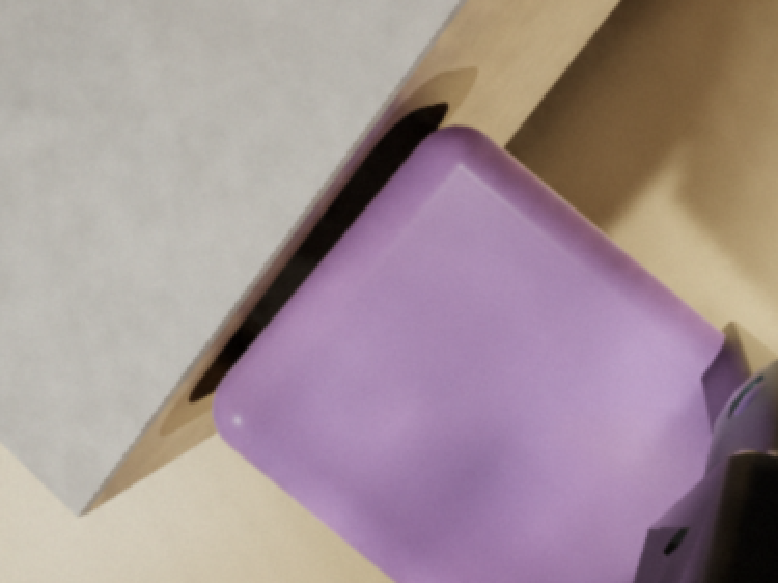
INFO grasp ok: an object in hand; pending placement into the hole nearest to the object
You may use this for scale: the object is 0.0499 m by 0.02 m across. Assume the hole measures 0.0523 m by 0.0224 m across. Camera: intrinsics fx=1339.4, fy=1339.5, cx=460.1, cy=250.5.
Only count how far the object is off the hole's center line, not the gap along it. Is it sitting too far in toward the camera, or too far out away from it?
Too far in toward the camera
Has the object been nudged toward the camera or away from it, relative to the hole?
Toward it
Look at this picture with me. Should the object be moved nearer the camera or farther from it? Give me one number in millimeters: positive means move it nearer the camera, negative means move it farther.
-9 mm
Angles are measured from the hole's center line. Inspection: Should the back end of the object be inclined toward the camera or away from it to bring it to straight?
The back end should be inclined 10° toward the camera.
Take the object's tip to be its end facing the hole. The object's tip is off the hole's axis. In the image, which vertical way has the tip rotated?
Down
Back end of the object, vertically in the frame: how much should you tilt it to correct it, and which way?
3°, down
